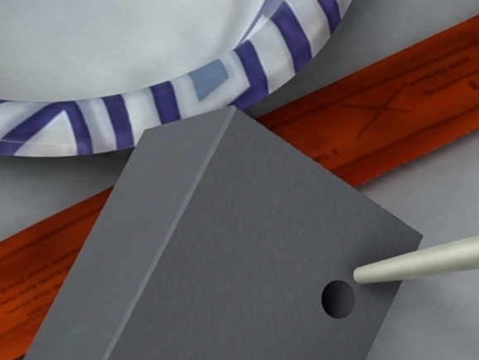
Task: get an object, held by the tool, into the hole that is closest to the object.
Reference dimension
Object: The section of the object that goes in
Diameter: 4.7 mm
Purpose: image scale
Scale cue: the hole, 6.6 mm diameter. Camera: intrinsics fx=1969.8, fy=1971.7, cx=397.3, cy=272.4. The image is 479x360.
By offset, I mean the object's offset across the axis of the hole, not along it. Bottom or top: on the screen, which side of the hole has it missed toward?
top
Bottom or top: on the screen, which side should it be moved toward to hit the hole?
bottom
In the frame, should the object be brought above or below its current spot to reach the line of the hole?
Below
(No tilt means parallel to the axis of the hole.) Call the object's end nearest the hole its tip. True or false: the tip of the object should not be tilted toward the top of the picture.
False
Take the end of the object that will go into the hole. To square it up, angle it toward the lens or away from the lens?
Away from the lens
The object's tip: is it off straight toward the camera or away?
Toward, by 6°.
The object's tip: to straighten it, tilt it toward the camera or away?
Away, by 6°.
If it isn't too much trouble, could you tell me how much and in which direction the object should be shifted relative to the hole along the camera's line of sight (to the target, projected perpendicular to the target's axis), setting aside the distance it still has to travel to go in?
1 mm toward the camera
